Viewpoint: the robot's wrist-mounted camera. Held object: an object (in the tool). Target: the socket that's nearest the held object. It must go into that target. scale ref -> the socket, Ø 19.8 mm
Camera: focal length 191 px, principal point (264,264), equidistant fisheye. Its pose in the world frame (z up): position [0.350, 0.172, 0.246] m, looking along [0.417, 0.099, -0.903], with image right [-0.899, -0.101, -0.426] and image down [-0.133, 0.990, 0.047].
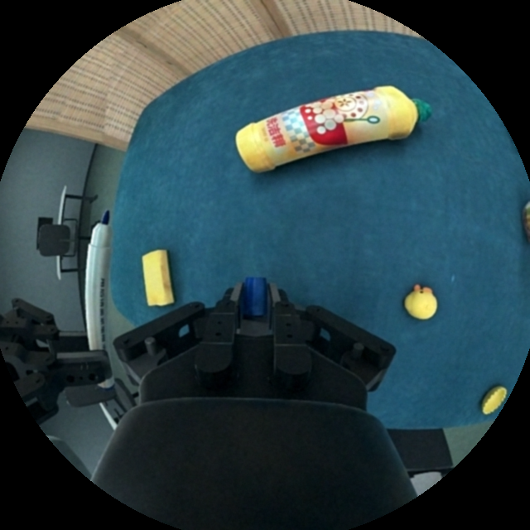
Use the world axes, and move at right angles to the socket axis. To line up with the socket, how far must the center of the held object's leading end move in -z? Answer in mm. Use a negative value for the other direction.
10.8

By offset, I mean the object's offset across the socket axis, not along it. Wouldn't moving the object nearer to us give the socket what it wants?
No

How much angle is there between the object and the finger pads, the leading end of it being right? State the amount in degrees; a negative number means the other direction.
0

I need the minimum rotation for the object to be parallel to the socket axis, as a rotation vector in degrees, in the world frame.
[-7, 1, -18]

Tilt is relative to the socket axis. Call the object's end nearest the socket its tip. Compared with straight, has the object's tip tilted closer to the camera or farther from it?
Closer to the camera.

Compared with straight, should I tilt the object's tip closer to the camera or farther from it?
Farther from the camera.

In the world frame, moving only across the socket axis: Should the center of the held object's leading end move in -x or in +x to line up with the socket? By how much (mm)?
+x, 6.0 mm

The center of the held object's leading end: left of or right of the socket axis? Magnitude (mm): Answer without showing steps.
right, 1.3 mm

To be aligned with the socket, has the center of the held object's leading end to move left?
yes

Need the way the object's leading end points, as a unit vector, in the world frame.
[-0.15, 0.98, 0.12]

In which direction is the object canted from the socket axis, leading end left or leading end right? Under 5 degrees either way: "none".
right

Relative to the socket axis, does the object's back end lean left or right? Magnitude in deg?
left, 13 degrees

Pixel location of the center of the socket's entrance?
(254,311)

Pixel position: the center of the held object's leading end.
(255,313)

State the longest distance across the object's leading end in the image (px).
24 px

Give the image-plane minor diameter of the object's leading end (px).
4 px

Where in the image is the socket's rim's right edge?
(265,314)

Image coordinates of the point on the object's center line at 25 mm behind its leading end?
(255,282)

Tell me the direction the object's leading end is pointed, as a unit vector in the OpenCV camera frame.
[-0.02, 1.00, -0.08]

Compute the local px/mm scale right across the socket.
1.2

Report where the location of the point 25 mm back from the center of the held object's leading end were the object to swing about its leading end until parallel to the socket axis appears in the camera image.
(262,284)

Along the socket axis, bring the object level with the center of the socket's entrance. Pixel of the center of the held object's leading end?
(254,317)
